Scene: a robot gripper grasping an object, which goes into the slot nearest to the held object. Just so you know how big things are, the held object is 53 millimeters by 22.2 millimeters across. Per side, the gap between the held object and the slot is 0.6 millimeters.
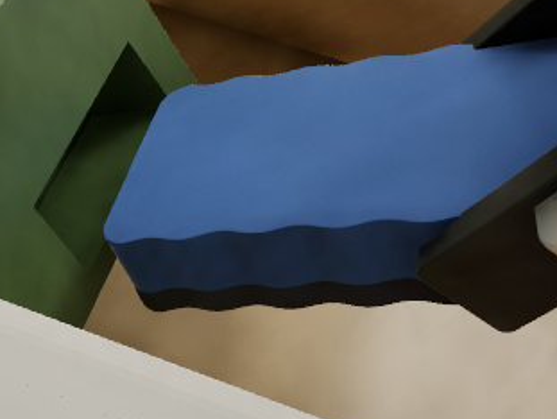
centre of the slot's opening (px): (110, 150)
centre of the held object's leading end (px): (151, 193)
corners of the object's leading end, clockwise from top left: (163, 93), (197, 160), (138, 305), (95, 235)
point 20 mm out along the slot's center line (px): (179, 144)
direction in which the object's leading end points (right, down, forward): [-0.88, 0.12, 0.45]
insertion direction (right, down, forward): [-0.82, 0.10, 0.56]
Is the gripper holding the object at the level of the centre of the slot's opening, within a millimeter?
no
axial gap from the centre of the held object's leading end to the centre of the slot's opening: 11 mm
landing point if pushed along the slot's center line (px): (115, 195)
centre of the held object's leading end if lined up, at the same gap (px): (146, 147)
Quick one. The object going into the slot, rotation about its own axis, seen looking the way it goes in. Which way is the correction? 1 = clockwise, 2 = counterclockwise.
2
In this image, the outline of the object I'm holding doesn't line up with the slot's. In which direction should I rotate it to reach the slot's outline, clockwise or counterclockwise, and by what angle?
Counterclockwise, 4°.
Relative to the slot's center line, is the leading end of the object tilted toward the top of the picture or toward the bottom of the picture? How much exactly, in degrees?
down, 1°
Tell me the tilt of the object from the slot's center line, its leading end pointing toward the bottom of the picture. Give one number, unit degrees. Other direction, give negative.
1
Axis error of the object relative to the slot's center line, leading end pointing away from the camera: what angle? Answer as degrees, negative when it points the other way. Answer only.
-7
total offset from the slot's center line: 11 mm
